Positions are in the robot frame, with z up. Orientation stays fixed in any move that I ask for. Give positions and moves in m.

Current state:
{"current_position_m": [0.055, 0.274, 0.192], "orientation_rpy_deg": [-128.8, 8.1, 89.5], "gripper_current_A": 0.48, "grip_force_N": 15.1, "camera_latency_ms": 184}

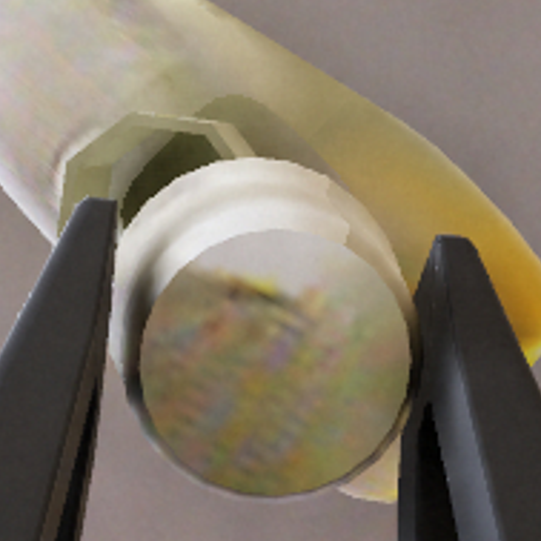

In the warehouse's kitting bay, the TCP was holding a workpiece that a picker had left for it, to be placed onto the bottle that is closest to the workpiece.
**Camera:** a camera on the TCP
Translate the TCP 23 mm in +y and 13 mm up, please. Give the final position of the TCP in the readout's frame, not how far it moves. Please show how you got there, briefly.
Now at [0.055, 0.274, 0.192]
Move by [0.000, 0.023, 0.013]
x: 0.055 + 0.000 = 0.055
y: 0.274 + 0.023 = 0.297
z: 0.192 + 0.013 = 0.205
Final answer: [0.055, 0.297, 0.205]
